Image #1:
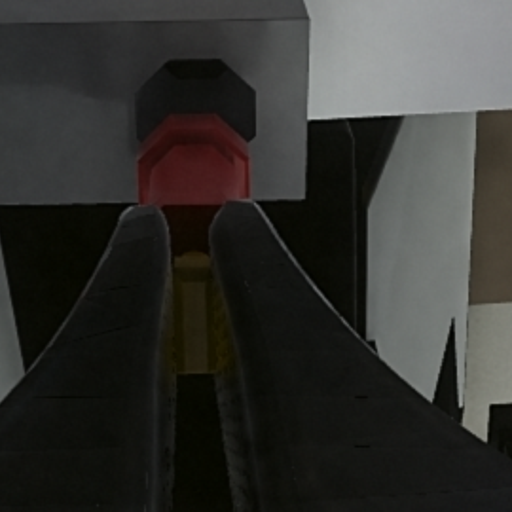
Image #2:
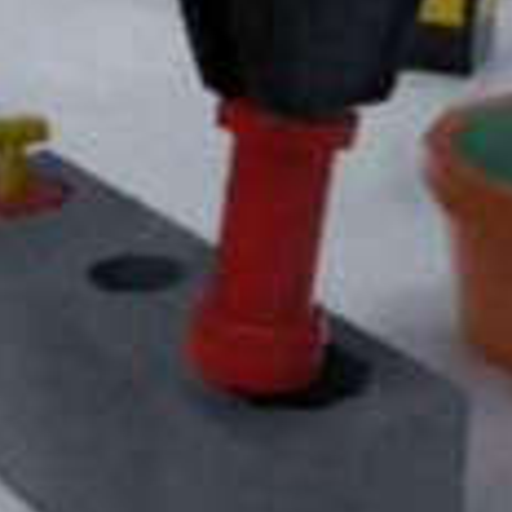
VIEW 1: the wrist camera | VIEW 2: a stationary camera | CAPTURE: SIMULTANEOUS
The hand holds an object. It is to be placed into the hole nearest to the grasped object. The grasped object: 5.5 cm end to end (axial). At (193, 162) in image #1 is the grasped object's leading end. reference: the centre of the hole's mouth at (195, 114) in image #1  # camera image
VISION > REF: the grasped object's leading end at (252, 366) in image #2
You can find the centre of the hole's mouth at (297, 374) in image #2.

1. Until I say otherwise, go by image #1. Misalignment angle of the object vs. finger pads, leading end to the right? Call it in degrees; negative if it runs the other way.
1
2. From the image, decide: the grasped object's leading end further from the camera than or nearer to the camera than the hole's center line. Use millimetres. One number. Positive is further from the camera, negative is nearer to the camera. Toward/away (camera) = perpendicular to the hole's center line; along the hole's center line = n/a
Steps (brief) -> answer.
Image #1: leading end at (193, 162), hole at (195, 114)
Image #2: leading end at (252, 366), hole at (297, 374)
Let g be the gap along the axis, d the offset away from image #1's camera, and s the offset to the right in image #1
s ≈ -0.2 mm
In image #1 it looks 8.5 mm out along the axis: 0.44 g + 0.9 d = 8.5
In image #2 it looks 1.0 mm out along the axis: 0.88 g - 0.27 d - 0.39 s = 1.0
Solving: g = 3.4 mm, d = 7.8 mm
Final answer: 7.8
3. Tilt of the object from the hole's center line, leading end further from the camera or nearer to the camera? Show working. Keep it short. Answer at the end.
If it were straight, the object would be seen about 29° from end-on
It's seen about 21° from end-on
Its back end leans 29 - 21 = 8° nearer to the camera, so its leading end points further from the camera
Final answer: Further
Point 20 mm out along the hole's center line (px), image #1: (195, 170)
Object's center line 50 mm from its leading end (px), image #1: (194, 307)
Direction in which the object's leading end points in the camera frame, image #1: [-0.02, -0.25, 0.97]
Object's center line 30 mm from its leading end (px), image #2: (281, 173)
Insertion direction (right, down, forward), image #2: [-0.09, 0.93, 0.35]
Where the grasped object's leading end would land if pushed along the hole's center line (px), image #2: (252, 387)
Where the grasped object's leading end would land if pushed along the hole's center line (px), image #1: (193, 153)
